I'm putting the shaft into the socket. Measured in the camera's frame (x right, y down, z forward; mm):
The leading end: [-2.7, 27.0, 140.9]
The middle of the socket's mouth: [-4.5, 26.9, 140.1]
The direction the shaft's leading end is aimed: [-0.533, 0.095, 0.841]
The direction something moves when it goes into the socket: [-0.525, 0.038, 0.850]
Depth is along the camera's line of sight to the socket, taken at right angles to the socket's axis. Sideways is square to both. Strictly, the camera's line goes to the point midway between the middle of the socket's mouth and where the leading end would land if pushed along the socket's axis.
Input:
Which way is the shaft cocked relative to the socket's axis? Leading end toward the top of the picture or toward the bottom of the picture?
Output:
down
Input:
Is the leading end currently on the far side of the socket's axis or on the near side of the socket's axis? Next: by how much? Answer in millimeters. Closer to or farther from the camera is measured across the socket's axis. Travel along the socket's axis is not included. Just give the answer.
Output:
1.9 mm to the far side
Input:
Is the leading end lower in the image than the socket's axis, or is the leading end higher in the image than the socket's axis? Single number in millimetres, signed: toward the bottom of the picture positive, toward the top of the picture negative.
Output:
-0.4
